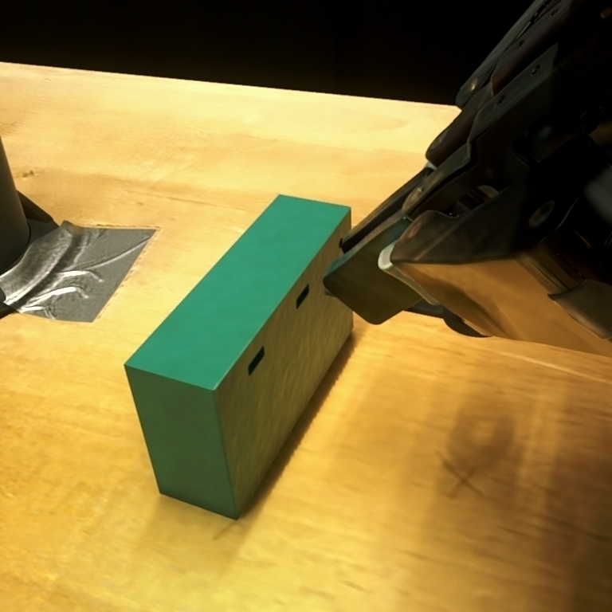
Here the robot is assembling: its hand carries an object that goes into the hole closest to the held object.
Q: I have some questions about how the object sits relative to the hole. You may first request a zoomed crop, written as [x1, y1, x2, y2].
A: [250, 230, 360, 340]
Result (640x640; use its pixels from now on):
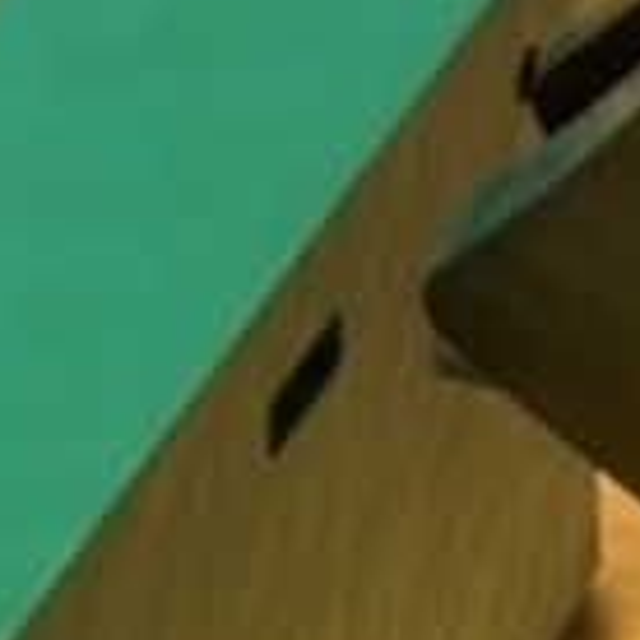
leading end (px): (459, 323)
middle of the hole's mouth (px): (305, 383)
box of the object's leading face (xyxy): [428, 273, 490, 375]
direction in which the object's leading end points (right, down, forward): [-0.91, -0.20, 0.37]
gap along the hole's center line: 7.1 mm
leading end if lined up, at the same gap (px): (433, 412)
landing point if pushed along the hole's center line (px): (332, 295)

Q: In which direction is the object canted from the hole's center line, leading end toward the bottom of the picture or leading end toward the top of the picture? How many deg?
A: 1° down

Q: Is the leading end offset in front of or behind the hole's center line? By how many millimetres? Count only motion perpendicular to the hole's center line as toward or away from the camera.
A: 0.9 mm behind

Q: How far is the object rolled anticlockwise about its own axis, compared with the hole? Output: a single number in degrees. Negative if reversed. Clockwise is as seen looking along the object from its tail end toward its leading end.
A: -5

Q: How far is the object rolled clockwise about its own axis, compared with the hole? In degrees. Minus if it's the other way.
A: 5
